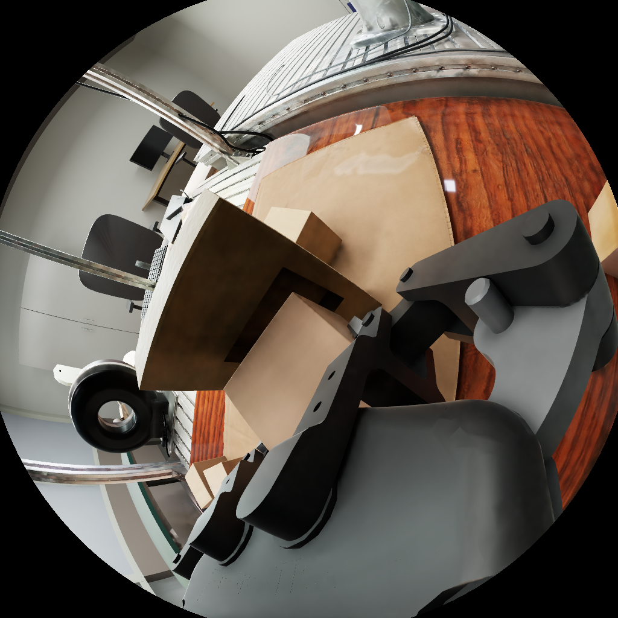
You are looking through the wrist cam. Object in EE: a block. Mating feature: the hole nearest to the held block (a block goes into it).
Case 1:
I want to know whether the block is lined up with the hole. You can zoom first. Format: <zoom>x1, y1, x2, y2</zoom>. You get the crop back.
<zoom>160, 180, 420, 440</zoom>
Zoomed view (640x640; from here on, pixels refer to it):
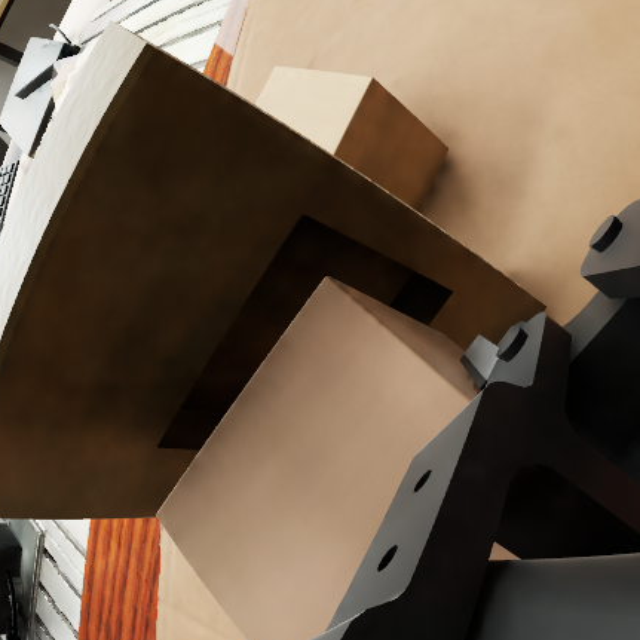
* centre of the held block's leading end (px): (317, 414)
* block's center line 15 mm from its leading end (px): (361, 460)
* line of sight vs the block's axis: 66°
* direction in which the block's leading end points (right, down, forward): [-0.67, -0.58, 0.46]
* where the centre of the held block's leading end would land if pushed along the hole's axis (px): (292, 383)

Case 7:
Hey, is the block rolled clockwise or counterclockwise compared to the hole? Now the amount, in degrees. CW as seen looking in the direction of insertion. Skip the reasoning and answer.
5° clockwise

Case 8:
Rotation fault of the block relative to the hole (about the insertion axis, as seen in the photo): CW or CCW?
CW

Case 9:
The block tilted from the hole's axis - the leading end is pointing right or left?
left

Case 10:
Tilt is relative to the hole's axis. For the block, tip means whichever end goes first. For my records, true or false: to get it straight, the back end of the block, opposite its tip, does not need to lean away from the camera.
True

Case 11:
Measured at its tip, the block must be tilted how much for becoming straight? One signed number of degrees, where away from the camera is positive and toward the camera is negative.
+6°

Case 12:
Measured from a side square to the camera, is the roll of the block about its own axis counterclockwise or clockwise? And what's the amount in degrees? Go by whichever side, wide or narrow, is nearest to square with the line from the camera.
21° counterclockwise
